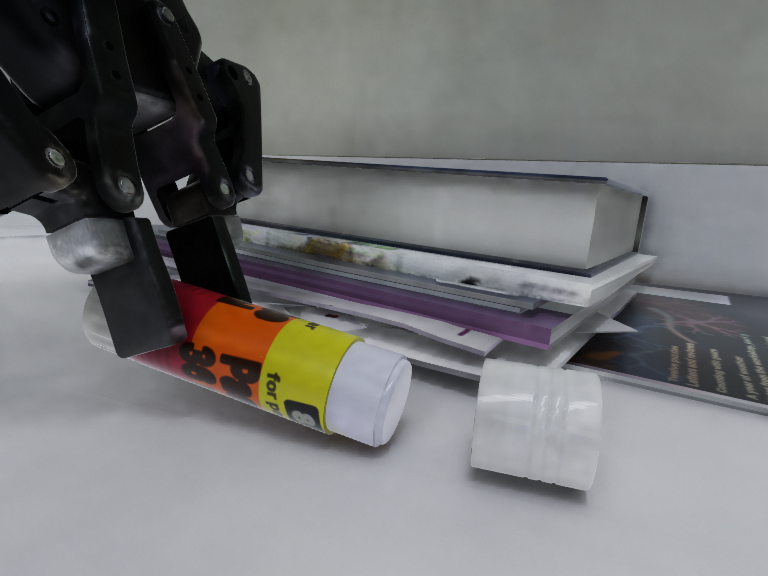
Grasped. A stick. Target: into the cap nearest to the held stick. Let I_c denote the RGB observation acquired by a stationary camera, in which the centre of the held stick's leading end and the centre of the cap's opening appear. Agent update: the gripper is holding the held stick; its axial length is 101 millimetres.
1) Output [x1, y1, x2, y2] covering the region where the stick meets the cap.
[140, 126, 590, 576]
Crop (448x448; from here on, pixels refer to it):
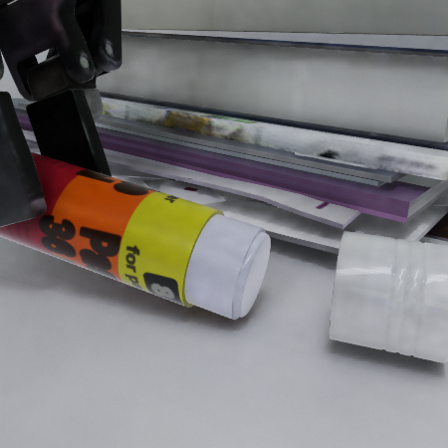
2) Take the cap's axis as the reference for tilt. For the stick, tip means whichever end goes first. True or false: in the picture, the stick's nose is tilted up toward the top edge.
False
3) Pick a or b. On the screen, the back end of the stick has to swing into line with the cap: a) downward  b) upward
a
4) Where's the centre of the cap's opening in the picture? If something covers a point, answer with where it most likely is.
(337, 283)
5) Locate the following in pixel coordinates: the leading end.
(256, 275)
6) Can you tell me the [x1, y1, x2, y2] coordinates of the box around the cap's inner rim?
[330, 234, 344, 335]
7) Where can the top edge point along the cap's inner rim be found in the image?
(344, 234)
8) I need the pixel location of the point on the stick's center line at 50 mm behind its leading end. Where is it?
(107, 224)
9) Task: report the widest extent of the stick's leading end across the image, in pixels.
88 px
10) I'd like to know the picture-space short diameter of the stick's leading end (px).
17 px
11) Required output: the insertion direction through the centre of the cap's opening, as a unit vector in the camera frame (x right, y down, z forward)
[0.96, 0.11, -0.27]
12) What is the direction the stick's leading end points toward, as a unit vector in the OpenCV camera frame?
[0.92, 0.26, -0.28]
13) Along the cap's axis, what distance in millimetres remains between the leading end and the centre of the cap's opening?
23 mm
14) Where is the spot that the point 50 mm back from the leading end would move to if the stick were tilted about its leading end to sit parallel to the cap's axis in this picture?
(102, 248)
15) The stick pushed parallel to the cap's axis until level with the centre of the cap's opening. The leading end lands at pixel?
(336, 290)
